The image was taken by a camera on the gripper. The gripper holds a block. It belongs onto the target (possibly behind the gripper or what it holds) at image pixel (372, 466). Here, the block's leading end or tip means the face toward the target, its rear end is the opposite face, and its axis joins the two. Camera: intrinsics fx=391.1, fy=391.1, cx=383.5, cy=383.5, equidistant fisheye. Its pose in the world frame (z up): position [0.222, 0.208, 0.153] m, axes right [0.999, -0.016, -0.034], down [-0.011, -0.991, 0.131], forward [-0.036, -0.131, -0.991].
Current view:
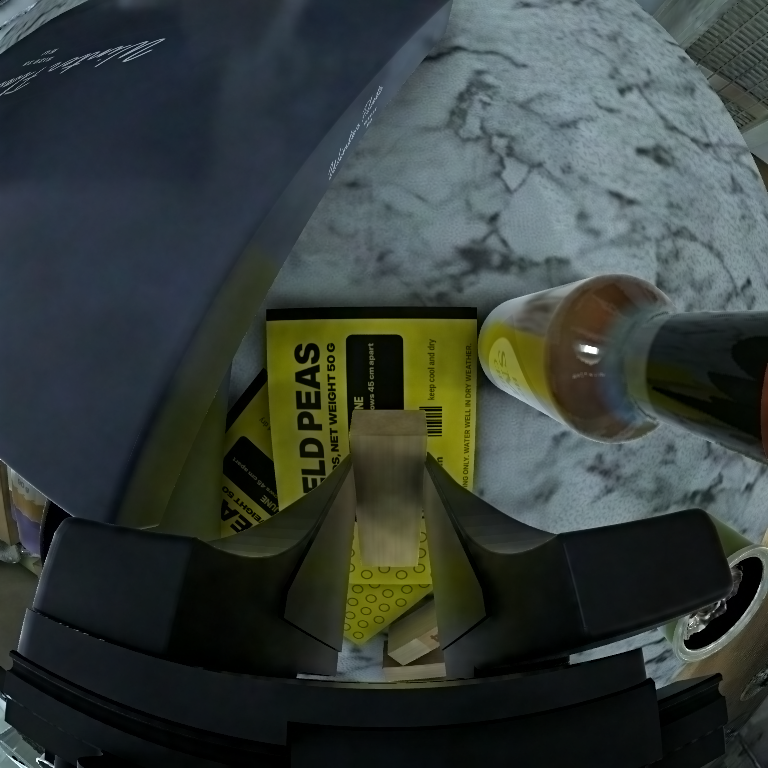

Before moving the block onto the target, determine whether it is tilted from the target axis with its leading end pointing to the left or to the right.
Left

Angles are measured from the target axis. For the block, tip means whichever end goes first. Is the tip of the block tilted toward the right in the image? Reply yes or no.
no

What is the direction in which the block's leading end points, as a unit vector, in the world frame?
[0.00, 0.38, -0.92]

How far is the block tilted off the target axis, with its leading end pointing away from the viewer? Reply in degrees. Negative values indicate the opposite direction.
-22

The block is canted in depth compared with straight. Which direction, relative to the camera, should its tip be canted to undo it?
Away from the camera

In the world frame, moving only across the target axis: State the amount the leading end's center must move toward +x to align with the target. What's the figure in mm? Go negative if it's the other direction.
-9.6

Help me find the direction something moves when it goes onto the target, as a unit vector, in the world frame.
[0.00, 0.00, -1.00]

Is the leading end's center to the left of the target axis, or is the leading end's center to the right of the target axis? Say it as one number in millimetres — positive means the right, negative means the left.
+8.8

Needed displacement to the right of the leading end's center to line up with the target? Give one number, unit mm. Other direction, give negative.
-8.8

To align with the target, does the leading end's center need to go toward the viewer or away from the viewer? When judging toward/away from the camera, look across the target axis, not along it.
Away

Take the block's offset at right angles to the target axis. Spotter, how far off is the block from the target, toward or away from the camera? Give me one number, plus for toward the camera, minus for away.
+6.5 mm

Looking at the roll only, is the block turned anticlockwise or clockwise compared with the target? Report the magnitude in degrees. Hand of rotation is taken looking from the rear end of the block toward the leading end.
1° clockwise

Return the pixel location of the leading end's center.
(389, 486)

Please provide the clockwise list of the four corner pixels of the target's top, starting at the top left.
(265, 320), (477, 316), (465, 582), (287, 580)

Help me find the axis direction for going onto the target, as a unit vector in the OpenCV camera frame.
[0.03, -0.13, 0.99]

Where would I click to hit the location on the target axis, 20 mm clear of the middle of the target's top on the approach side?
(369, 480)

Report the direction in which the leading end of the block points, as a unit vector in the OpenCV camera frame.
[0.02, -0.50, 0.87]

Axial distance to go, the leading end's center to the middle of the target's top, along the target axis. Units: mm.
39.1 mm

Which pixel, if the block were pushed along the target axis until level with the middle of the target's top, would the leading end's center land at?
(391, 456)
